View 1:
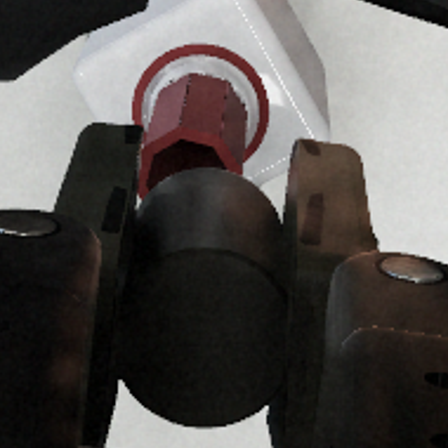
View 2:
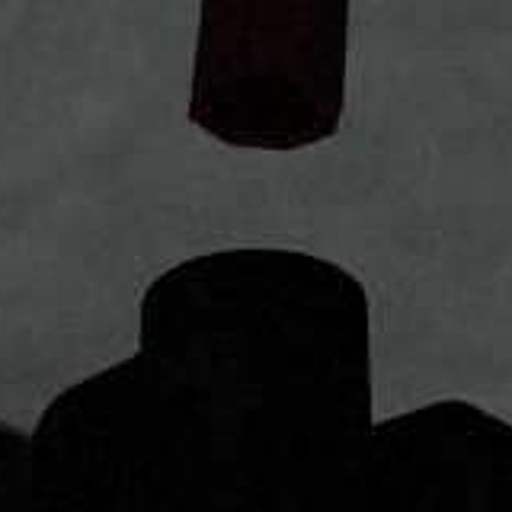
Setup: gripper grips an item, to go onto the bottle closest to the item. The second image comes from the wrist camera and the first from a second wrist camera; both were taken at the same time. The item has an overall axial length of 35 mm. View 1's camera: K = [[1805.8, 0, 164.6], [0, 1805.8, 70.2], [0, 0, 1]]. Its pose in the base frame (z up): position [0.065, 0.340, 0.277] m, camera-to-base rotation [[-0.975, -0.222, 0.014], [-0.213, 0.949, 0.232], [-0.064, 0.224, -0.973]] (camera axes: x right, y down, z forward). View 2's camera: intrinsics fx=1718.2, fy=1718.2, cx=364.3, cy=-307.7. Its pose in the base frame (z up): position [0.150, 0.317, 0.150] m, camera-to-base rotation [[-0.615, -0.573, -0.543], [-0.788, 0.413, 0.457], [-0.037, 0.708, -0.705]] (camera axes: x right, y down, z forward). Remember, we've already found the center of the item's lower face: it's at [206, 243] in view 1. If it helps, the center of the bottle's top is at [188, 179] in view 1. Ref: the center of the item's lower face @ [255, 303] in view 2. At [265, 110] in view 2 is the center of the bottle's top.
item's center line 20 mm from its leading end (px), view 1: [205, 294]
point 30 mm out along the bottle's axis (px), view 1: [172, 264]
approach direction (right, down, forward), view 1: [0.06, -0.22, 0.97]
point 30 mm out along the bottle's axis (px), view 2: [230, 504]
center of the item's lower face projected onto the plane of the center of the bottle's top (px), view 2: [269, 136]
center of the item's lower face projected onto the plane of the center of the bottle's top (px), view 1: [211, 205]
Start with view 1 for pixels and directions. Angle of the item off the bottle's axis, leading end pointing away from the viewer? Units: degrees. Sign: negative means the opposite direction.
4
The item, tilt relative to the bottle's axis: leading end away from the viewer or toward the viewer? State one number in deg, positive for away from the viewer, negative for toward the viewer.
4
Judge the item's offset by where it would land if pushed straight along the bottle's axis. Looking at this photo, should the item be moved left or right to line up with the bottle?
It should be moved left.
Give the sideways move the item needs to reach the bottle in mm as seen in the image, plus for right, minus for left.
-3.1 mm
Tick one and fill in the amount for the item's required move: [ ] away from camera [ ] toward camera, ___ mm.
Toward camera, 2.6 mm
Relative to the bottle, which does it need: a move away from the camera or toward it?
toward
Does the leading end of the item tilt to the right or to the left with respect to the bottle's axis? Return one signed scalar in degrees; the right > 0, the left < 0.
-1
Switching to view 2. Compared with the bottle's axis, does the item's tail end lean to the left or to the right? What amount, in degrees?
right, 4°
